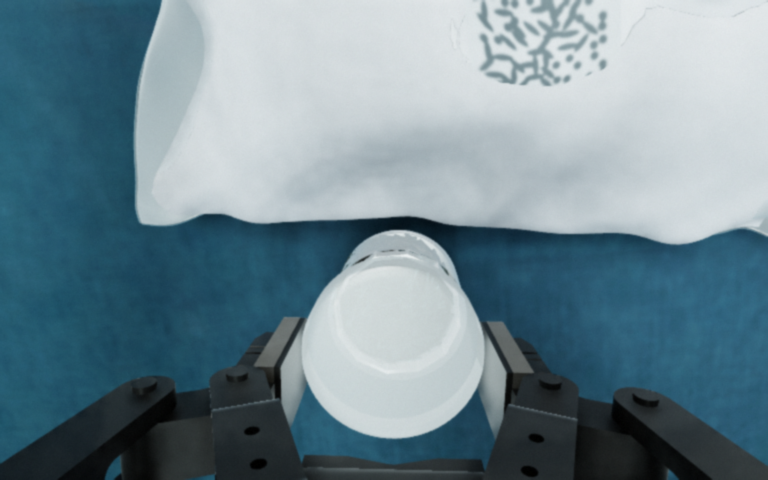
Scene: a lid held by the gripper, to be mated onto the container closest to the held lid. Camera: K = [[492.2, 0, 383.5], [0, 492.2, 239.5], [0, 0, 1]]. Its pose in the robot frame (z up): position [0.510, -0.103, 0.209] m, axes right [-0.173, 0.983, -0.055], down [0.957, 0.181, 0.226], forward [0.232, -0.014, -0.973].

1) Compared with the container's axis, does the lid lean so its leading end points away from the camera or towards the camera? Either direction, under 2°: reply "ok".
away
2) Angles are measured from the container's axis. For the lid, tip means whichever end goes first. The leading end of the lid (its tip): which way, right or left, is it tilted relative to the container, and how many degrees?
Left, 1.7°
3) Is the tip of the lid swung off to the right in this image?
No.
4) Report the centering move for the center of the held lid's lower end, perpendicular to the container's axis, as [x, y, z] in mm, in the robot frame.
[3.0, 1.0, 0.0]
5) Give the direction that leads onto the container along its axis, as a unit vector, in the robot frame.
[0.00, 0.00, -1.00]
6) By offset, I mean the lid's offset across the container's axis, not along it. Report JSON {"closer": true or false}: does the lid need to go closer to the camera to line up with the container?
{"closer": false}
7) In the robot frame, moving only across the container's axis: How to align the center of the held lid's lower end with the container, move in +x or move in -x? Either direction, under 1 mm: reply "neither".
+x
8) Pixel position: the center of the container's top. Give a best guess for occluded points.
[396, 315]
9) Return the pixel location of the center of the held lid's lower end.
[392, 339]
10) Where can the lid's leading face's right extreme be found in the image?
[478, 346]
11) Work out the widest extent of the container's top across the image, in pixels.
127 px
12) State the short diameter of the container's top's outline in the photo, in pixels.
116 px
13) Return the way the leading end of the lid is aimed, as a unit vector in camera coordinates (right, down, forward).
[0.02, -0.17, 0.98]
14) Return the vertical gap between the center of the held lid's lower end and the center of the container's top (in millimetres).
27.9 mm
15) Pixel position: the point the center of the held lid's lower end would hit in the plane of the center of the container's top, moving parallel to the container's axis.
[395, 308]
